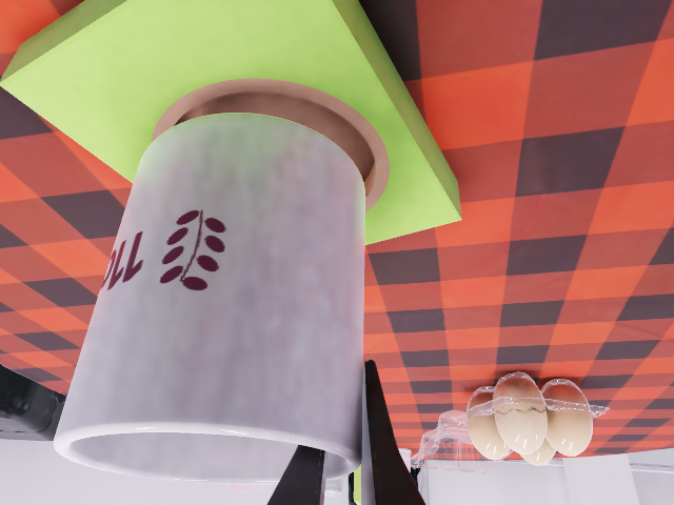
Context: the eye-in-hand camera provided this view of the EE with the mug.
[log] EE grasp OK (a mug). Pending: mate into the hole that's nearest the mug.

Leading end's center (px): [254, 190]
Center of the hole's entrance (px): [271, 172]
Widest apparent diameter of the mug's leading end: 221 px
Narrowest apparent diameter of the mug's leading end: 136 px
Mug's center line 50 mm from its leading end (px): [238, 311]
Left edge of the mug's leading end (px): [141, 173]
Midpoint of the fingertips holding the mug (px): [349, 370]
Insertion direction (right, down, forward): [0.04, -0.85, 0.53]
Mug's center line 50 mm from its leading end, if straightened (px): [235, 311]
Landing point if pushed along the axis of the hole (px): [260, 155]
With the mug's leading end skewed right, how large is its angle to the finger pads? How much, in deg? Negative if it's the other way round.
0
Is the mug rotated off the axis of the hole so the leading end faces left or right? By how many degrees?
Left, 1 deg
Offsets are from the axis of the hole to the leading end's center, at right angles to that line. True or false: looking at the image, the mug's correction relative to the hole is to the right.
True
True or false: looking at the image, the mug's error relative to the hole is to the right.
False
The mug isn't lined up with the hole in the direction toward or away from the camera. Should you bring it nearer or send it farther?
Farther
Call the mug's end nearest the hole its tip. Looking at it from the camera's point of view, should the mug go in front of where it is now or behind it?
behind
